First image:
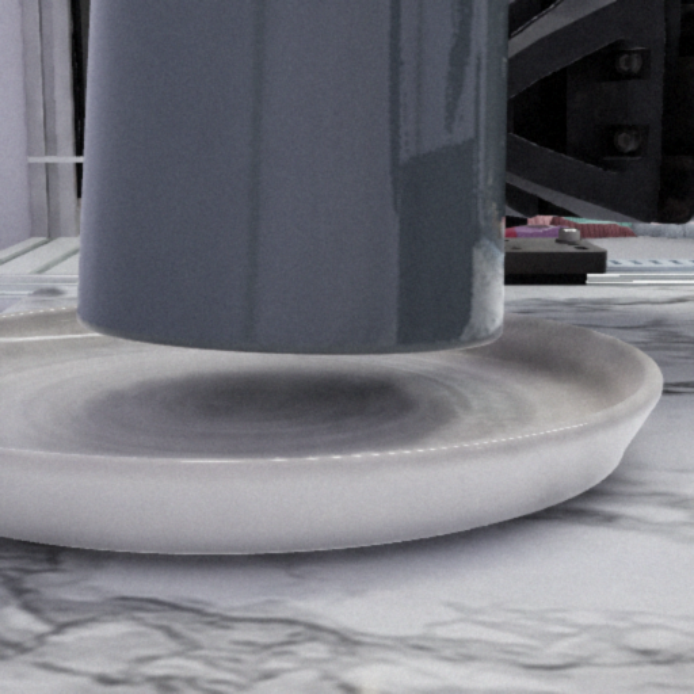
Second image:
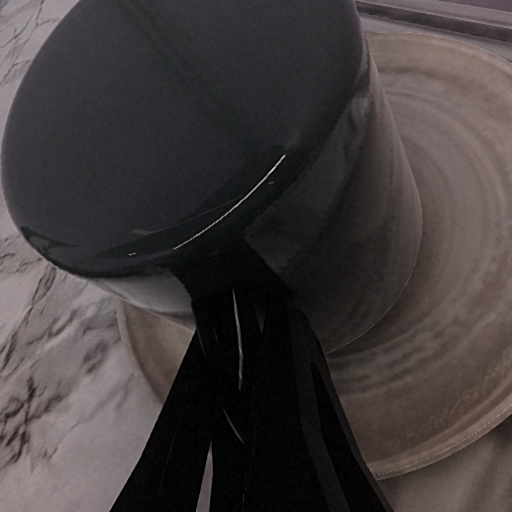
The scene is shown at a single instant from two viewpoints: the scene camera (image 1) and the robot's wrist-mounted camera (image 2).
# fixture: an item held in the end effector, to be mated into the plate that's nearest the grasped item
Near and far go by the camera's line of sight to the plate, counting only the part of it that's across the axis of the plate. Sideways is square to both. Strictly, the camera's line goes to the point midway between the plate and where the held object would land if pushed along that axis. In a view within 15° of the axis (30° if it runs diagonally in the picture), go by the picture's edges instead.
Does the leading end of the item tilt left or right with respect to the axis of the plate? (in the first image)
left

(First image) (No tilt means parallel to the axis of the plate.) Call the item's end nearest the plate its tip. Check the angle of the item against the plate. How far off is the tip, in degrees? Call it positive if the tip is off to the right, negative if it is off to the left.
-2°

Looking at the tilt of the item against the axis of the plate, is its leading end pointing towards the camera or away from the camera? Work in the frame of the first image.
towards

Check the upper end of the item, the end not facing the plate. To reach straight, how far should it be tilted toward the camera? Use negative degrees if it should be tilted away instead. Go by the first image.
3°

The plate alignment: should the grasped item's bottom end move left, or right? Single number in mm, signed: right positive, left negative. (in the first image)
-10.2

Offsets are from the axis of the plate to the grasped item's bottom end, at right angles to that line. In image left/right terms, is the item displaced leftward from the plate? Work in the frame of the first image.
No
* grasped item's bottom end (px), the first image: (291, 327)
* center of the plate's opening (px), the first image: (247, 352)
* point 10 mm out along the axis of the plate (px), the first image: (246, 309)
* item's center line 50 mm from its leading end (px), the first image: (298, 105)
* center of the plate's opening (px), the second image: (308, 218)
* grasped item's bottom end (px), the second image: (287, 232)
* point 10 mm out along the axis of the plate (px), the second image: (299, 205)
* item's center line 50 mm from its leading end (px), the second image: (226, 165)
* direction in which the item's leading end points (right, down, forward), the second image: [0.40, 0.34, 0.85]
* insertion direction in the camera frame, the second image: [0.42, 0.40, 0.82]
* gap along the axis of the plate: 5.7 mm
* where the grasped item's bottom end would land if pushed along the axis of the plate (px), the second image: (292, 239)
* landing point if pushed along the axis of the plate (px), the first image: (291, 352)

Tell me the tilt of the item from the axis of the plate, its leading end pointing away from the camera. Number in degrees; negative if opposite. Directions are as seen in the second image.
+4

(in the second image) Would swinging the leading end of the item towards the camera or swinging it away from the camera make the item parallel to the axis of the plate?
towards
